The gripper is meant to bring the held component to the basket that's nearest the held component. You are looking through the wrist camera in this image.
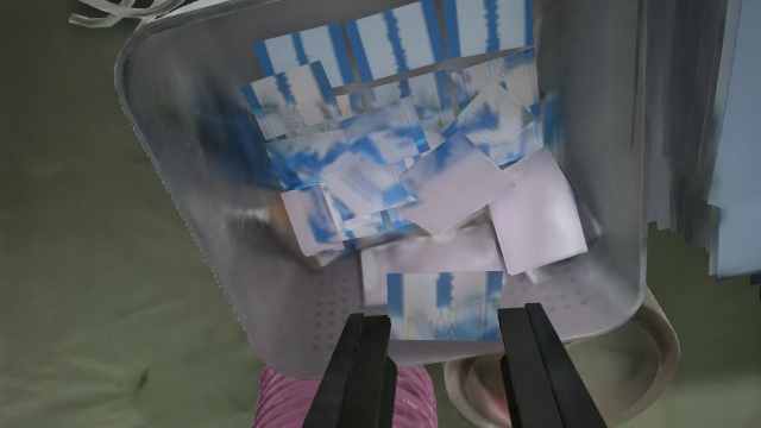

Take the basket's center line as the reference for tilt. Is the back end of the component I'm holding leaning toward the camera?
Yes.
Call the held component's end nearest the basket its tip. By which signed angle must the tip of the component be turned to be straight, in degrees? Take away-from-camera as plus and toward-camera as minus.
-10°
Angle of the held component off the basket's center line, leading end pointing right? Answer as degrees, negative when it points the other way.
0
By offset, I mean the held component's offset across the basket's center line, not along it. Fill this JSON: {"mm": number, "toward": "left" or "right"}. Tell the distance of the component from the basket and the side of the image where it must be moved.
{"mm": 5.8, "toward": "left"}
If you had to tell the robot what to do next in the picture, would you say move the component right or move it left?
I'd say move it left.
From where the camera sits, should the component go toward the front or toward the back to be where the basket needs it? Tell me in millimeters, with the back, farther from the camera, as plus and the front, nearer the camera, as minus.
-17.7 mm
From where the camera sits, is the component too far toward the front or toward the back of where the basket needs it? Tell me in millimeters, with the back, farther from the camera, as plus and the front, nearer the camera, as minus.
+17.7 mm
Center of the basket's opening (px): (413, 210)
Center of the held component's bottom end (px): (443, 302)
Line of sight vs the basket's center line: 35°
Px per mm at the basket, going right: 3.4
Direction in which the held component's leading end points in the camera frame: [0.02, -0.43, 0.90]
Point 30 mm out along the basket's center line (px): (418, 278)
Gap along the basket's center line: 20.7 mm
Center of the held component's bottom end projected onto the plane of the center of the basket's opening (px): (437, 255)
